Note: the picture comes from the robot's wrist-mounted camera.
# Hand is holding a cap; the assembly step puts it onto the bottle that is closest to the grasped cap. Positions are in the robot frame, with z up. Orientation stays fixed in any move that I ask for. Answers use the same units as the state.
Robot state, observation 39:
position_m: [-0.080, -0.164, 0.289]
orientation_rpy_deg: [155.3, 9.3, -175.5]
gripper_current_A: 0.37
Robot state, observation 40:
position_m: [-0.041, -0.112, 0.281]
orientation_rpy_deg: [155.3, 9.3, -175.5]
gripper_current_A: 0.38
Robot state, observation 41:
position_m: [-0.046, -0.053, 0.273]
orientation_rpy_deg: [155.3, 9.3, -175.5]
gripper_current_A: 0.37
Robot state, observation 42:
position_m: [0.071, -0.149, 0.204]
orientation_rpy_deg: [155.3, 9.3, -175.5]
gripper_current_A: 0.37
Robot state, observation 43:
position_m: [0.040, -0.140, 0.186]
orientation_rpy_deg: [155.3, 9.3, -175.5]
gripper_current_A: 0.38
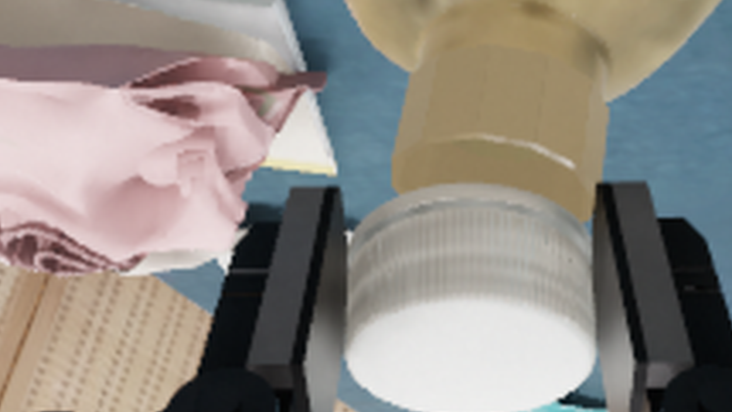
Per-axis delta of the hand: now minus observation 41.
[0.086, -0.087, -0.087]
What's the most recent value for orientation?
[155.3, 9.3, -175.5]
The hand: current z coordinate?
0.186 m
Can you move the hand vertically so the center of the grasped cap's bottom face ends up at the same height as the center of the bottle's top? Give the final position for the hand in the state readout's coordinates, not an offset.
[0.040, -0.140, 0.177]
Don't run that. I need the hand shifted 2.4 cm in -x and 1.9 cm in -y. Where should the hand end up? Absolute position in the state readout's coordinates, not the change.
[0.016, -0.159, 0.186]
